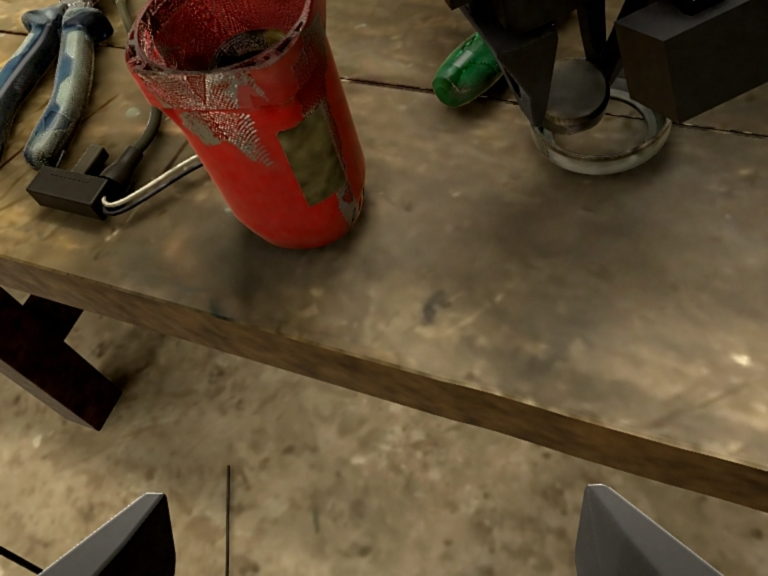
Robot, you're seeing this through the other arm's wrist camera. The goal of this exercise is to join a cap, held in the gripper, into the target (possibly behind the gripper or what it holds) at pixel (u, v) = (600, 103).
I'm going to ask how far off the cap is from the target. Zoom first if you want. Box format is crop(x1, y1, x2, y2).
crop(340, 0, 680, 340)
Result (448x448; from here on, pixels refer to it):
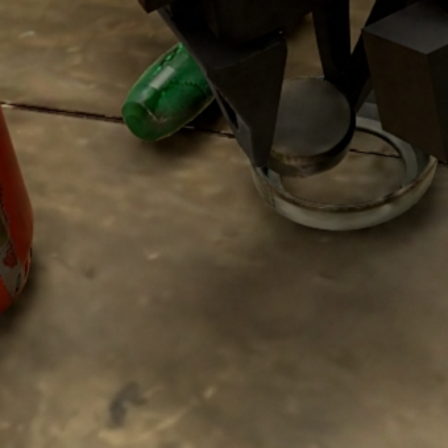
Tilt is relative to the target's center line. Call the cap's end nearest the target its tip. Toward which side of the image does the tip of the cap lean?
Left
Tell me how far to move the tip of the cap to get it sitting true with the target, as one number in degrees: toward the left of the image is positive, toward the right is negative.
-4.3°
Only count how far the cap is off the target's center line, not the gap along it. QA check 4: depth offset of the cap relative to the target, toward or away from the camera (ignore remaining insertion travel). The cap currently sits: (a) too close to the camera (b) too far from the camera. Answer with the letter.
a
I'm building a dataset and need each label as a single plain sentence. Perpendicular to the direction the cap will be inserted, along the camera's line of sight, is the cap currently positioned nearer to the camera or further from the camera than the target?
It is positioned nearer to the camera.
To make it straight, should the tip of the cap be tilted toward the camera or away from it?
The tip should be tilted 12.5° toward the camera.
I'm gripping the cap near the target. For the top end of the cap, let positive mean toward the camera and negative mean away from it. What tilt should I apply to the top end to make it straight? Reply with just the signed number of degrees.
-12.5
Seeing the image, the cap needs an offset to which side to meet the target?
The right
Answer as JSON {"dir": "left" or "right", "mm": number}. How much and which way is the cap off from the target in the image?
{"dir": "left", "mm": 13.2}
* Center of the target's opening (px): (343, 136)
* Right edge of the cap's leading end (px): (352, 136)
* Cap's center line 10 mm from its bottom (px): (303, 118)
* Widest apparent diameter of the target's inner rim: 183 px
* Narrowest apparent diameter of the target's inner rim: 127 px
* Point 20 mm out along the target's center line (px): (345, 90)
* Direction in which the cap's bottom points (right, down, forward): [0.15, 0.33, 0.93]
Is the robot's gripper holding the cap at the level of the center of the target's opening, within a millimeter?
No
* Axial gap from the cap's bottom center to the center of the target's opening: 12.8 mm
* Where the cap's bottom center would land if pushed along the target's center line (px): (301, 164)
